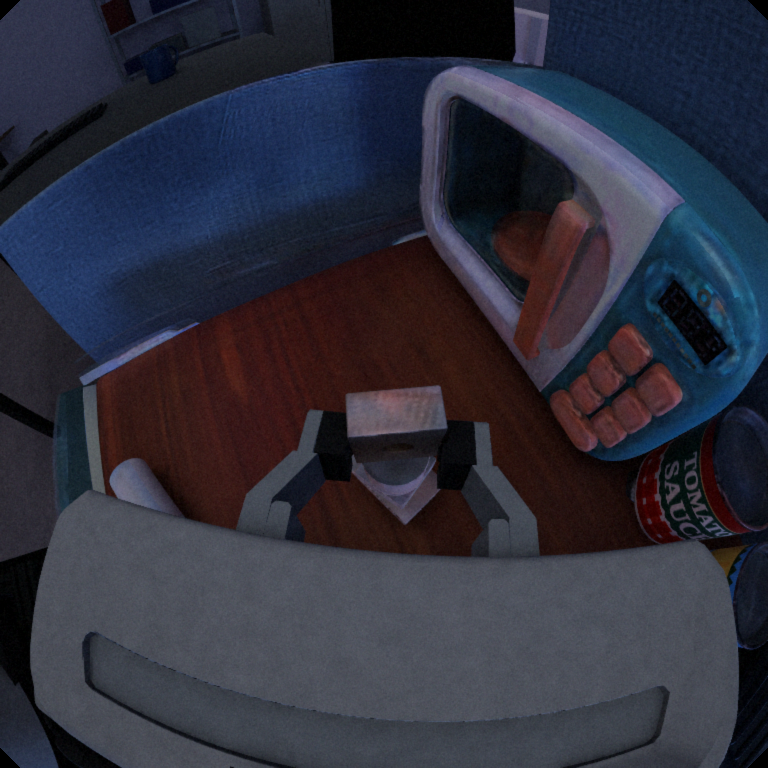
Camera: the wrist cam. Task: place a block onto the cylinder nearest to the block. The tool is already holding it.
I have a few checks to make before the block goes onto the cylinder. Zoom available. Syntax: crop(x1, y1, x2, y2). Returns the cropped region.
crop(330, 400, 460, 530)
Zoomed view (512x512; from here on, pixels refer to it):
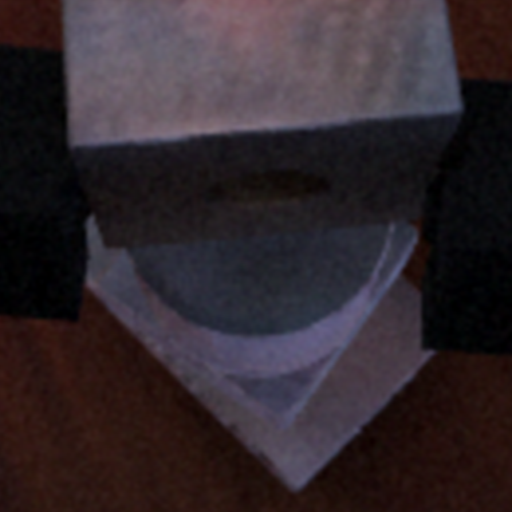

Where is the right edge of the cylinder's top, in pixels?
(396, 200)

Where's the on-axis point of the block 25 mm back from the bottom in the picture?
(258, 61)

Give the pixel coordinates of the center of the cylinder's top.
(256, 203)

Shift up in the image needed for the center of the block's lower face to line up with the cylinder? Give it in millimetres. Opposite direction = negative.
0

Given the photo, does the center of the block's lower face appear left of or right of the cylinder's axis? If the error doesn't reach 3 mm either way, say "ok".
ok

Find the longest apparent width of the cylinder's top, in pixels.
278 px

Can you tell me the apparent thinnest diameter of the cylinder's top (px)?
265 px

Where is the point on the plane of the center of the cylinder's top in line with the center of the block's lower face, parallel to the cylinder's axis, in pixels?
(256, 207)

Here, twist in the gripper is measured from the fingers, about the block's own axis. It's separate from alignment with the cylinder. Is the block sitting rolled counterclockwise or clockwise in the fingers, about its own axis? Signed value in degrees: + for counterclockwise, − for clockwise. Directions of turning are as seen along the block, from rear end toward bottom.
+10.3

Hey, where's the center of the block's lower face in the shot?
(255, 163)

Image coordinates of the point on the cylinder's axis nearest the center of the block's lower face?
(255, 158)

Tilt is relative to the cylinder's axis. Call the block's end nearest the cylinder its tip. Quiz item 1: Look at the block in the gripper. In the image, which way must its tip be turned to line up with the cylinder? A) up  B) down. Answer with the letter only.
A

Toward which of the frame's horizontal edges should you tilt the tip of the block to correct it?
Toward the top edge

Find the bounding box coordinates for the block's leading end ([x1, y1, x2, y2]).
[94, 76, 422, 251]
